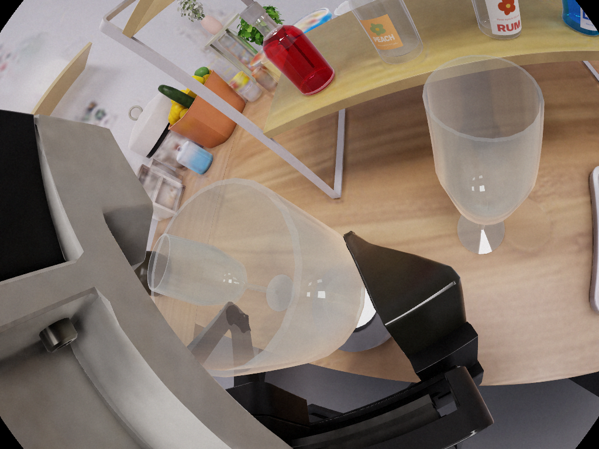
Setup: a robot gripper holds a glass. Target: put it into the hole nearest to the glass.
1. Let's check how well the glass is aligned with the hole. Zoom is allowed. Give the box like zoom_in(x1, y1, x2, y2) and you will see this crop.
zoom_in(140, 99, 490, 449)
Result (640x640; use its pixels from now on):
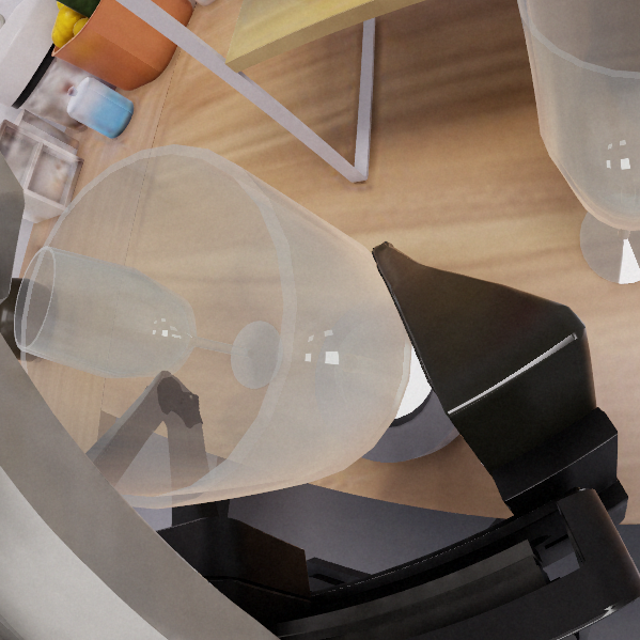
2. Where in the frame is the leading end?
(383, 368)
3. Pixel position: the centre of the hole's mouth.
(386, 376)
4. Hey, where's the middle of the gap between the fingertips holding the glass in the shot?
(273, 329)
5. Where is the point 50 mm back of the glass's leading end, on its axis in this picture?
(360, 364)
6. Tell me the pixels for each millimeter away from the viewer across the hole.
1.4
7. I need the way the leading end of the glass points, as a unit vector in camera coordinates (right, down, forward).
[0.40, 0.32, 0.86]
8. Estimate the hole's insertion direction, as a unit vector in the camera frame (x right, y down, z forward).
[0.60, 0.34, 0.72]
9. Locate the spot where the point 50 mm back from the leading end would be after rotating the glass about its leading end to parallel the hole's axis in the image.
(338, 359)
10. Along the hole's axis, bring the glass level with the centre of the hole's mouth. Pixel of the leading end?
(402, 371)
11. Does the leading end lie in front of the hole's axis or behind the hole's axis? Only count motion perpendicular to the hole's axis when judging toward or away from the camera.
In front
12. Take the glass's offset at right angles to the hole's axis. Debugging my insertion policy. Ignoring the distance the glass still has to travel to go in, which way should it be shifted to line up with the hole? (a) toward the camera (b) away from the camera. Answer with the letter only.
b
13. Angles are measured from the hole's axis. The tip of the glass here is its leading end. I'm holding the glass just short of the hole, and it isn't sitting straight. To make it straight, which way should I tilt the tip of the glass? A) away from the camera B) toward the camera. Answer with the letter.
B
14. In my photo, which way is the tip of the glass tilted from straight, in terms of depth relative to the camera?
Away from the camera
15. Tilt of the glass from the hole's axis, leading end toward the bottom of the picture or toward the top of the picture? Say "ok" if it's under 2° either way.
ok
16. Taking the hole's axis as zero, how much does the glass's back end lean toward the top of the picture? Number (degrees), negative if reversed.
-1
